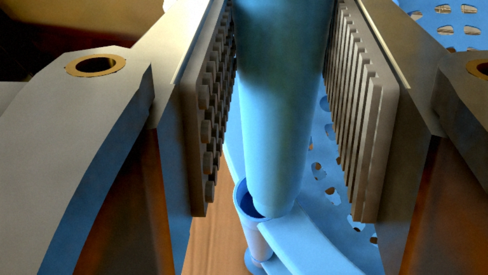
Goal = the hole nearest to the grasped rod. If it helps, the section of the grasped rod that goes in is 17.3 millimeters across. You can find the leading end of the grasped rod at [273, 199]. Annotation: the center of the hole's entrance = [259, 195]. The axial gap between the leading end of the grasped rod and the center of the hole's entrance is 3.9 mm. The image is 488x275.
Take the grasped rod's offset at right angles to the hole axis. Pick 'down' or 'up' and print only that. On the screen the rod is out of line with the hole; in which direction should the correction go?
up
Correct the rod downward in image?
No
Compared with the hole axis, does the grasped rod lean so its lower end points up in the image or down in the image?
down
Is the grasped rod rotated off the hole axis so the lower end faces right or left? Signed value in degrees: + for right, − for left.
0
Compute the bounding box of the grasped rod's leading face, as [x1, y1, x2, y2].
[252, 180, 294, 219]
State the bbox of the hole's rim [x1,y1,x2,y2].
[236, 173, 282, 218]
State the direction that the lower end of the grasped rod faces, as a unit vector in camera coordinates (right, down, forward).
[0.04, 0.50, 0.87]
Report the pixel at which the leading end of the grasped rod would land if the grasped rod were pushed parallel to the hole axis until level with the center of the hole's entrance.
[273, 201]
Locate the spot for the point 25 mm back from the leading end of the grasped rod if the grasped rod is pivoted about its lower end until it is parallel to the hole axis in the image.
[274, 185]
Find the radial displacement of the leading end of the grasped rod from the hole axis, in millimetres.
6
